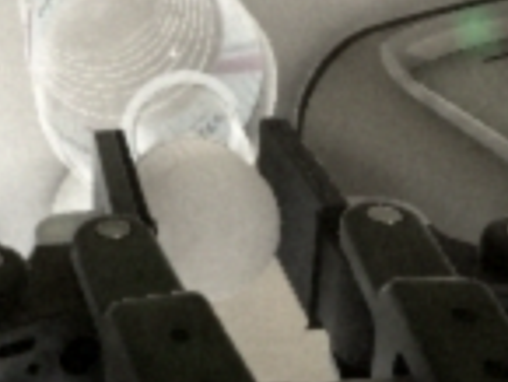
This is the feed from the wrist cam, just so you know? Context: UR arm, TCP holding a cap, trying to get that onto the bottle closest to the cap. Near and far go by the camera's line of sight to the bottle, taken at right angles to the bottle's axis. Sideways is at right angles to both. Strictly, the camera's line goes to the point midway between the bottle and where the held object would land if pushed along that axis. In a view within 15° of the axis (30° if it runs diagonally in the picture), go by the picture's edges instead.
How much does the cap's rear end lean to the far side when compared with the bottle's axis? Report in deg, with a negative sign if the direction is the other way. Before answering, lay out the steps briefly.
Leading end at (188, 203)
10 mm back along its center line: (199, 217)
If it were straight, that would be at (200, 227)
The difference has a component of 9.1 px to the near side
At about 4.75 px/mm, that's 9.1 / 4.75 = 1.9 mm
Its rear end leans asin(1.9 / 10) = 11° that way, so its leading end points to the far side
Final answer: -11
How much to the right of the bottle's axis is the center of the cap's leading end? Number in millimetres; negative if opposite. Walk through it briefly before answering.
Leading end at (188, 203), bottle at (199, 161)
Gap along the axis ≈ 11.9 mm
Pushed straight on, it lands at (174, 177)
Its miss has a component of 29.8 px left
Scale that way ≈ 4.77 px/mm
Offset = 29.8 / 4.77 = 6.2 mm
Final answer: -6.2
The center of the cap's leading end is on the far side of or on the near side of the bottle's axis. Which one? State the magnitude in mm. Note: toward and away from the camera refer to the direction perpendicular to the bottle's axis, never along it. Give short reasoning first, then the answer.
Leading end at (188, 203), bottle at (199, 161)
Gap along the axis ≈ 11.9 mm
Pushed straight on, it lands at (174, 177)
Its miss has a component of 2.2 px to the far side
Scale that way ≈ 4.29 px/mm
Offset = 2.2 / 4.29 = 0.5 mm
Final answer: Far side, 0.5 mm
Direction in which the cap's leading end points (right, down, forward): [-0.10, -0.07, 0.99]
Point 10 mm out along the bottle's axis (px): (212, 181)
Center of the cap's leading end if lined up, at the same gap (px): (214, 185)
